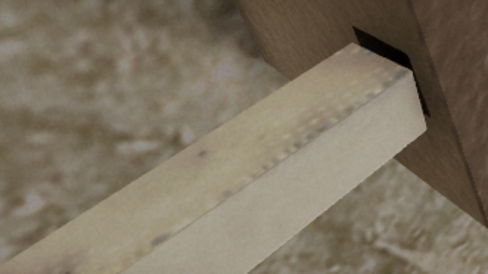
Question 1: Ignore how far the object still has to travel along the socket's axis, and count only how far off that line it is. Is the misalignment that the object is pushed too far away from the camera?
No

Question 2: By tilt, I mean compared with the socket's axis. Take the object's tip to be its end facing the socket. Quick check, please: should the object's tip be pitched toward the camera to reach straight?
Yes

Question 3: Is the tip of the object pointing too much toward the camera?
No

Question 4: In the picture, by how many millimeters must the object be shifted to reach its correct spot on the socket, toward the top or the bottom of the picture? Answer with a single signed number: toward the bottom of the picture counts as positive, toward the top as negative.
-1.7 mm
